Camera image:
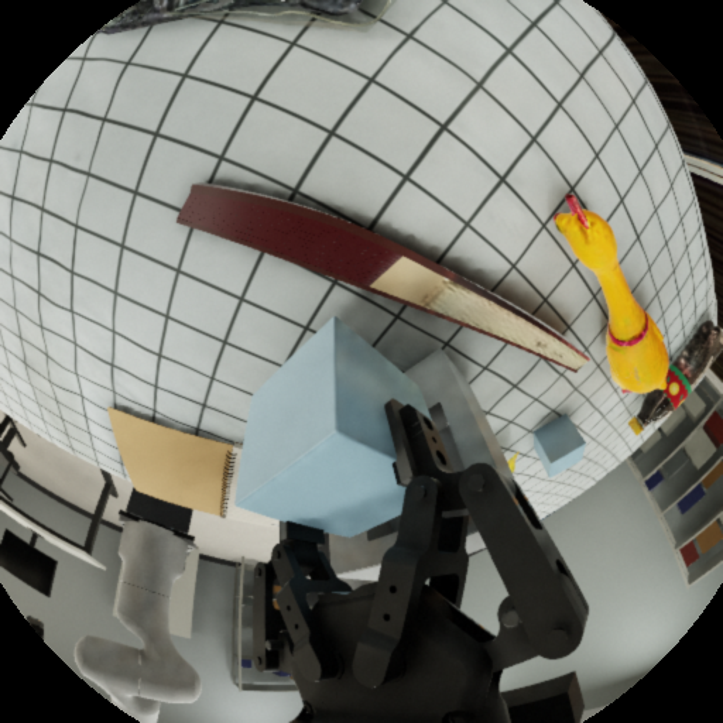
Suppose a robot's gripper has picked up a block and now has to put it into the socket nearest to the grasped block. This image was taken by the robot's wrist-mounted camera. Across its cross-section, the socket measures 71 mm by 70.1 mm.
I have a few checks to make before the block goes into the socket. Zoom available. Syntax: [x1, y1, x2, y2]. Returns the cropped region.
[240, 300, 540, 600]
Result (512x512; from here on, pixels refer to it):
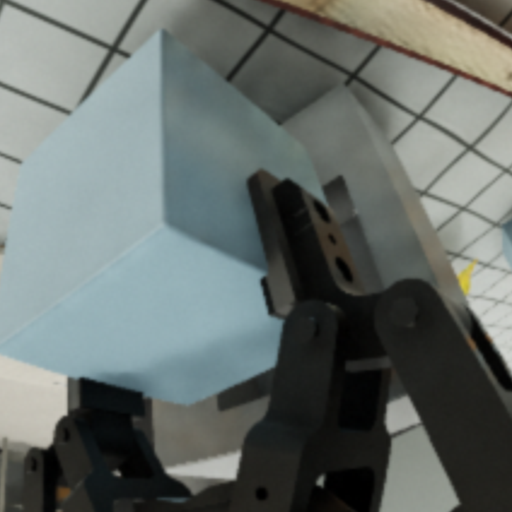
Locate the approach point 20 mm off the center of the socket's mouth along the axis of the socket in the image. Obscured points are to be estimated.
(251, 275)
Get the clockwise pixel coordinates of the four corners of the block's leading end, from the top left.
(171, 246), (307, 147), (372, 319), (188, 406)
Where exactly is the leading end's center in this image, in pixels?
(250, 277)
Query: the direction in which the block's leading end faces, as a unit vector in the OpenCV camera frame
[0.69, 0.52, 0.50]
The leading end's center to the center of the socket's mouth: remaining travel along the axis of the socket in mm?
19.6 mm
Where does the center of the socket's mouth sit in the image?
(284, 293)
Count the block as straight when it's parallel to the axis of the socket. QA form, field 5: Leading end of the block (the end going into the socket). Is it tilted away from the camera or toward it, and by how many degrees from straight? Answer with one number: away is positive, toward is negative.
-2°
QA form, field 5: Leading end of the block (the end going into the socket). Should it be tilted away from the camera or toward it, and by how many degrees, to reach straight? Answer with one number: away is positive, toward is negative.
2°
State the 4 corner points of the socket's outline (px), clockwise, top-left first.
(201, 257), (341, 173), (402, 338), (218, 412)
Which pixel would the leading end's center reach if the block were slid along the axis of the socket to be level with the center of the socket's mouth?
(283, 295)
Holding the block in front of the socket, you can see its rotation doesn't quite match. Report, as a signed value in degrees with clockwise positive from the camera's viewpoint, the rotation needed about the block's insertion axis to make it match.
+2 degrees
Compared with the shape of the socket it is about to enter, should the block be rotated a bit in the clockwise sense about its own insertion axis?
Yes
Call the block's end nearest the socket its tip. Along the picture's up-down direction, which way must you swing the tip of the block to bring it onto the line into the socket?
Downward
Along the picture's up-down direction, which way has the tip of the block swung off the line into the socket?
Upward
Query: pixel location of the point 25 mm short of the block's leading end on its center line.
(197, 251)
